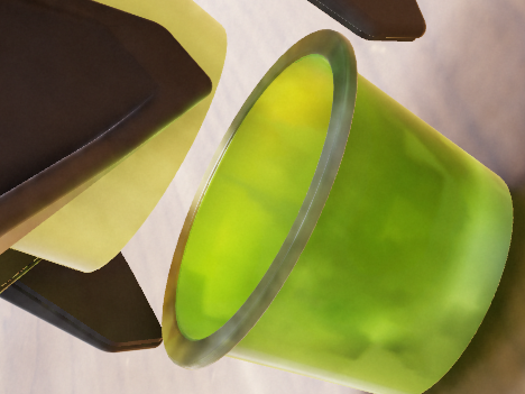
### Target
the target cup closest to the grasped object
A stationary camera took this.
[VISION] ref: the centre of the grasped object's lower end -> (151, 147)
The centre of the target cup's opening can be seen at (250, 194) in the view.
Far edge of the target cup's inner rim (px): (210, 176)
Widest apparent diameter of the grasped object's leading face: 285 px
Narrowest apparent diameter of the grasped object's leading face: 66 px
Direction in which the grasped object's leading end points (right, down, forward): [0.83, 0.47, 0.30]
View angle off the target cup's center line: 73°
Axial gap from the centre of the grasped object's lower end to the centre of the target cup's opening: 17.0 mm
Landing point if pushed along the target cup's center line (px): (249, 193)
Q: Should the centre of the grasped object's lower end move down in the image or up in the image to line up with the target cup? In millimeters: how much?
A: 0.1 mm down
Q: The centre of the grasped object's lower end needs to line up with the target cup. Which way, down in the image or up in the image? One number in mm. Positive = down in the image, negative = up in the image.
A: 0.1
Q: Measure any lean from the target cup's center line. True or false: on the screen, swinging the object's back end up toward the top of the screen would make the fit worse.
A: True
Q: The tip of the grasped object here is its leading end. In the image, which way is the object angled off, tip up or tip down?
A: Tip down
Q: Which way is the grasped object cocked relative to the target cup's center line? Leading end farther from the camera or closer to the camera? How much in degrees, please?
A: 1° closer
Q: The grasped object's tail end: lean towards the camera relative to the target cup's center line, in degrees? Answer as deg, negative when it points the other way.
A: -1
